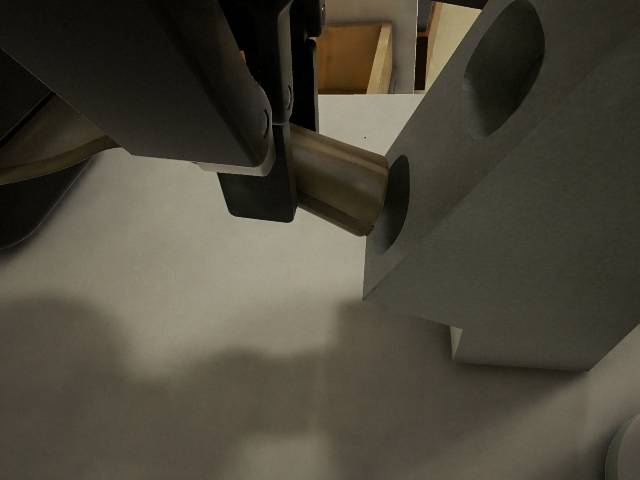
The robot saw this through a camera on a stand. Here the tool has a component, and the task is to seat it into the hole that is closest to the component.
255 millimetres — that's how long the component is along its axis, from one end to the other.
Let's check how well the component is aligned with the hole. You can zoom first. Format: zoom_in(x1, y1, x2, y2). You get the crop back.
zoom_in(310, 110, 480, 280)
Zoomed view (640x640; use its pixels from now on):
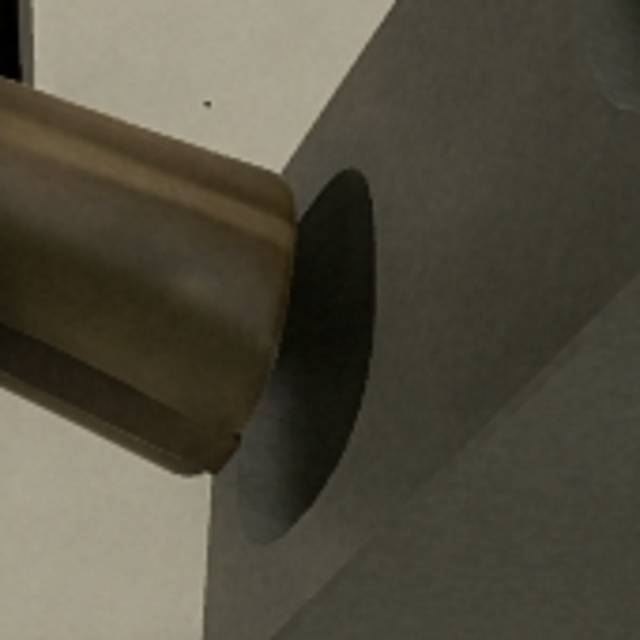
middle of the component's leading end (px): [249, 331]
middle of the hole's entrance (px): [302, 354]
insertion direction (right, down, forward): [0.93, 0.29, 0.21]
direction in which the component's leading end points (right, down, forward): [0.92, 0.35, 0.18]
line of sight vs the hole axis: 70°
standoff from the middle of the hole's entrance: 4.3 mm
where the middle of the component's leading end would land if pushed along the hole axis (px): [289, 345]
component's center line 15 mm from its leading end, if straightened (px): [103, 281]
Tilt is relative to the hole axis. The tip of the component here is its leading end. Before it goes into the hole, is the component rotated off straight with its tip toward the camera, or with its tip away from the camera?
It's rotated with its tip toward the camera.
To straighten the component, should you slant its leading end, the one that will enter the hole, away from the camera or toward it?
away
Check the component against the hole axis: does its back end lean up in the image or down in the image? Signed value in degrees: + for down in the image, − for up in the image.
-4
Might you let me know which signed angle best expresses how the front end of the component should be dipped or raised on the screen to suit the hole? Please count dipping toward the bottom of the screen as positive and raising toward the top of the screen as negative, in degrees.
-4°
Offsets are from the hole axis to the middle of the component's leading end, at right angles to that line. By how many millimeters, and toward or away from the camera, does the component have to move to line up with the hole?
4.1 mm toward the camera.
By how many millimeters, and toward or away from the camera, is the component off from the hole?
4.1 mm away from the camera.
